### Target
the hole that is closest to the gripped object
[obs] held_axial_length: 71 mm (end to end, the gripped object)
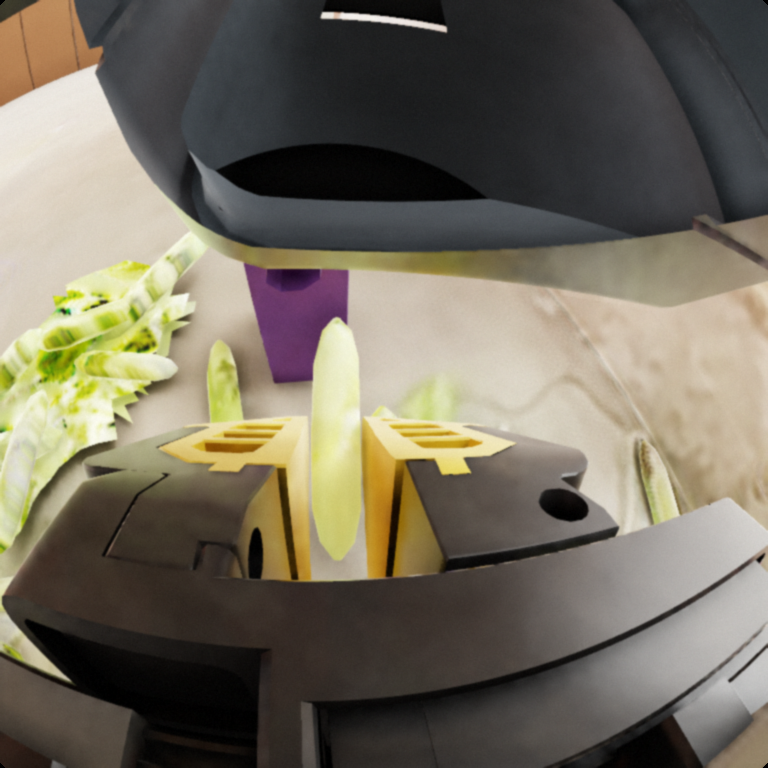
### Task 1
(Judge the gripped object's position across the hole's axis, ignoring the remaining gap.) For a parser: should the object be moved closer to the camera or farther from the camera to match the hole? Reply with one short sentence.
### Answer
It should be moved closer to the camera.
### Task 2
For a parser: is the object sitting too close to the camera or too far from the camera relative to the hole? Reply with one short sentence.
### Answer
It is too far from the camera.
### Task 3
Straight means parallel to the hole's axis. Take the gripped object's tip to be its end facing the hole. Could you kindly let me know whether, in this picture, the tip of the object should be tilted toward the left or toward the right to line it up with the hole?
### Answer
The tip should be tilted toward the left.
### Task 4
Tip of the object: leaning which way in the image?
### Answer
Right
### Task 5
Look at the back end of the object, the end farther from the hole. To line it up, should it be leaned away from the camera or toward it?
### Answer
Toward it
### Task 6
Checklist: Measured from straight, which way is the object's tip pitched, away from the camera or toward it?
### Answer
The tip is pitched 14° toward the camera.
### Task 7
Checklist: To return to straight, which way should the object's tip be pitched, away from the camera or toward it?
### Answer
The tip should be pitched 14° away from the camera.
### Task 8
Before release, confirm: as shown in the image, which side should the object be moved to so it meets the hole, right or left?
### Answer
Left
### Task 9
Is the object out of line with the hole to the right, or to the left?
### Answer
right
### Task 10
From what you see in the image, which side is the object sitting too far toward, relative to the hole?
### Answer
The right
